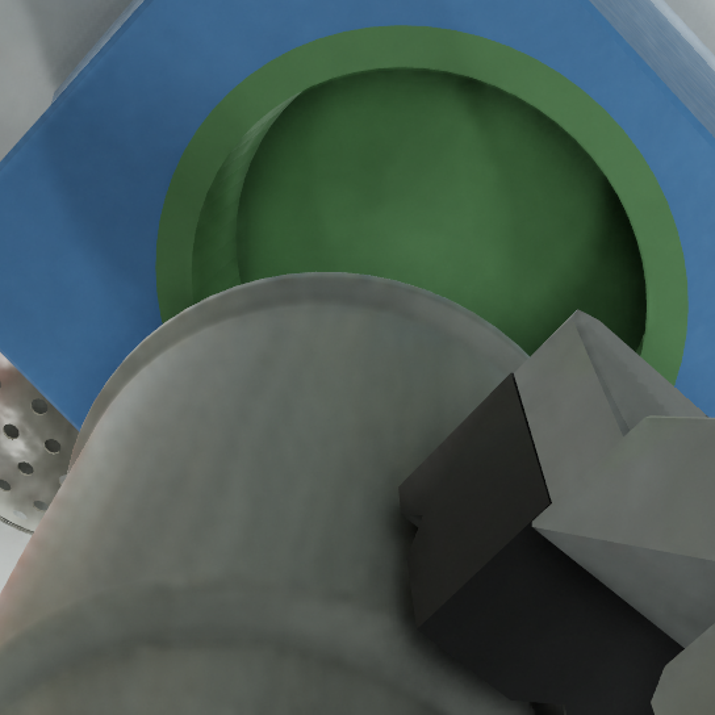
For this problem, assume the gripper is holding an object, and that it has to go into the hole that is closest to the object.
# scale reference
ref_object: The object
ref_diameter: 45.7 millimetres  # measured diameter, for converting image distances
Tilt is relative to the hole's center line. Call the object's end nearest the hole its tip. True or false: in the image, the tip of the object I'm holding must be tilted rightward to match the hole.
True

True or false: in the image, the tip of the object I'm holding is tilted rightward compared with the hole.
False

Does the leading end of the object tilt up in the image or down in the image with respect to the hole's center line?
Down

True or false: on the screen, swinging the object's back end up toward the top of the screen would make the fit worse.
True

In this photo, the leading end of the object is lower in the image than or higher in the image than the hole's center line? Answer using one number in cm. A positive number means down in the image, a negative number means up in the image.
1.13

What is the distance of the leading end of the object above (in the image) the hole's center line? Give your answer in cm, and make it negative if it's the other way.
-1.13
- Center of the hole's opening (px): (411, 300)
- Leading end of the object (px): (333, 527)
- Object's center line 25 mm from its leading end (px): (298, 674)
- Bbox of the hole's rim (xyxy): [192, 67, 646, 510]
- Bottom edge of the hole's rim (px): (410, 509)
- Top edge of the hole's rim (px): (412, 67)
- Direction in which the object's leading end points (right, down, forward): [0.06, -0.29, 0.95]
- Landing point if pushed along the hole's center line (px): (407, 403)
